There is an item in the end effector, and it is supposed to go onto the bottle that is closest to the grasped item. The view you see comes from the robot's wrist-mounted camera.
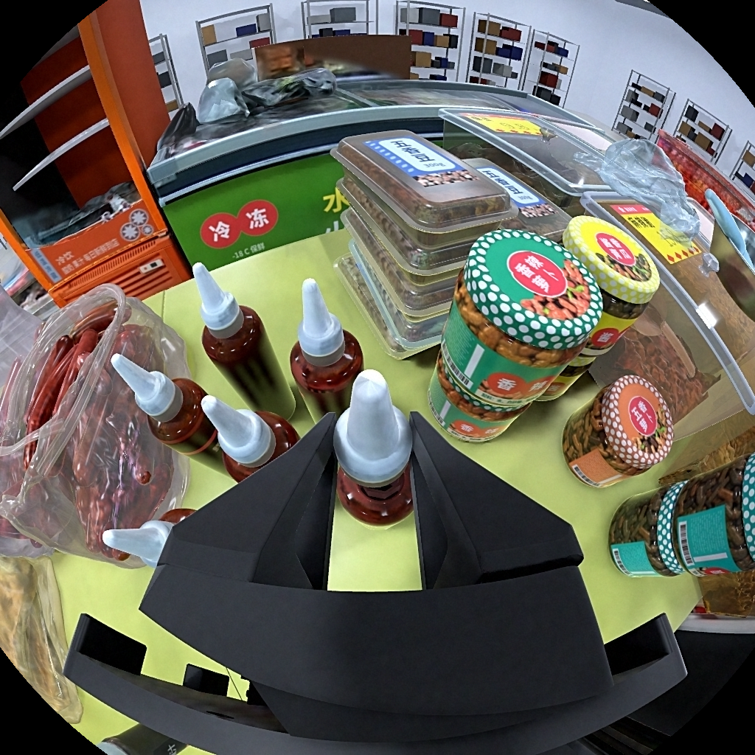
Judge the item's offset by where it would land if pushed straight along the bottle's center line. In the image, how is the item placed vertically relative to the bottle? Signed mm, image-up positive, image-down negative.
+1.4 mm
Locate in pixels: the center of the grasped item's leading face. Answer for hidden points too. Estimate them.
[373, 452]
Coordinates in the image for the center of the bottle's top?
[381, 471]
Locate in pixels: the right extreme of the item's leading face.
[409, 452]
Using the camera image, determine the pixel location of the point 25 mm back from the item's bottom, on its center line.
[372, 431]
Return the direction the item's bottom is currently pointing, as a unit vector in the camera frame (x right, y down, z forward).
[0.00, 0.49, 0.87]
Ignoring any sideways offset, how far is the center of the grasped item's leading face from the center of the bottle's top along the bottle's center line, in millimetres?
Can't tell exactly from nearly end-on: about 23 to 39 mm. A look from the side would help.
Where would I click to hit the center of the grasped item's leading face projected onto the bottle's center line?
[382, 456]
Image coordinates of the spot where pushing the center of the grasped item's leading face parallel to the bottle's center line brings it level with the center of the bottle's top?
[374, 468]
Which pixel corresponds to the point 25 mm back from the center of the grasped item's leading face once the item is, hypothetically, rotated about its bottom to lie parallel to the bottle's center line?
[372, 432]
